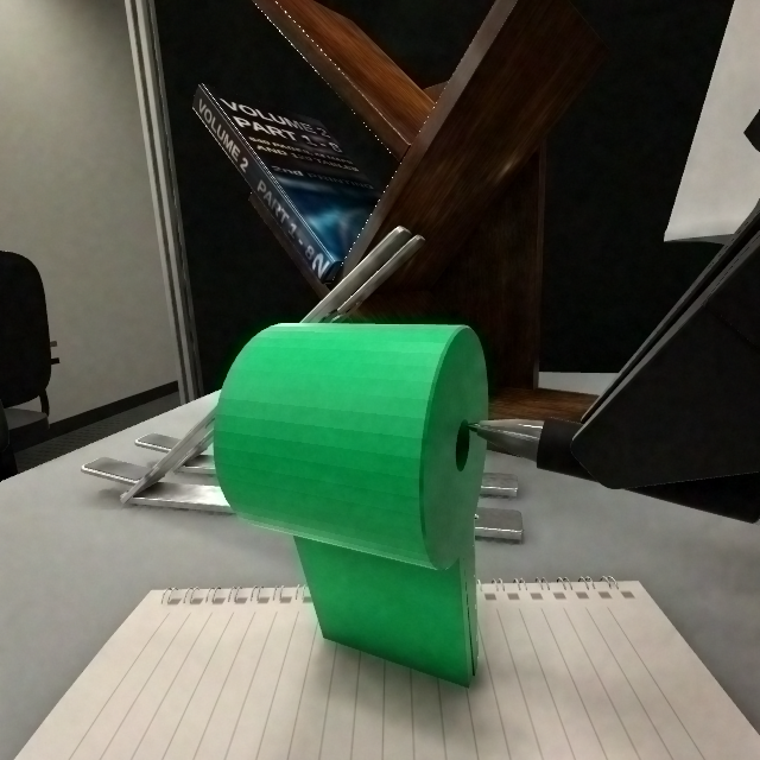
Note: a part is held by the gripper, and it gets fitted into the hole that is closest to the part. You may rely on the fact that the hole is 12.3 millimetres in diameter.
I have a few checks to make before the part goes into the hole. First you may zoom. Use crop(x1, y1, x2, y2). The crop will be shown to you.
crop(440, 360, 620, 540)
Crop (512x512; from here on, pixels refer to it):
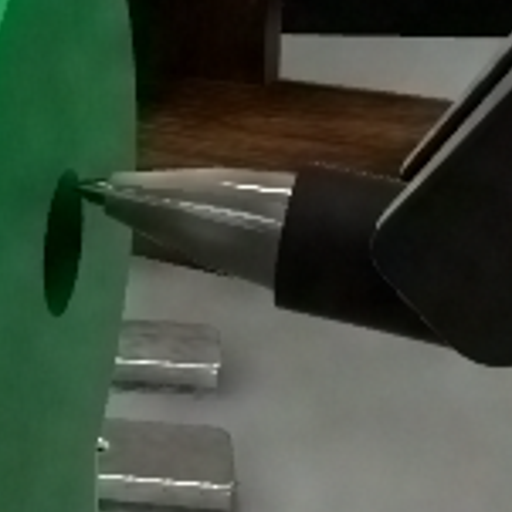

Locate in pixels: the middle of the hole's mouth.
[64, 242]

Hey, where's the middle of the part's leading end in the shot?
[74, 186]

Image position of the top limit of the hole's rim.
[71, 168]

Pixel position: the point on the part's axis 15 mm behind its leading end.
[266, 228]

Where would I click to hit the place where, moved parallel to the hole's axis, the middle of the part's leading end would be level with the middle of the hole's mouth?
[60, 185]

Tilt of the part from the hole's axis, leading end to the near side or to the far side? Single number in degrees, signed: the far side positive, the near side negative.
2

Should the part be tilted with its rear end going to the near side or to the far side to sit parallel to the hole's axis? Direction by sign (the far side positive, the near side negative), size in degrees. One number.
2

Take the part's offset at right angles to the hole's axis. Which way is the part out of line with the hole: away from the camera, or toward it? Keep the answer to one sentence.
It is out of line toward the camera.

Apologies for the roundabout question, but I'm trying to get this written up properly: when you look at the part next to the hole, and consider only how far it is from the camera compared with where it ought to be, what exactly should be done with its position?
Move it farther from the camera

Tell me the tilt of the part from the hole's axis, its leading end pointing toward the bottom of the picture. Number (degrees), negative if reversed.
-6

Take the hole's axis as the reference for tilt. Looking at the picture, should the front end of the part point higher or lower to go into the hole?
lower
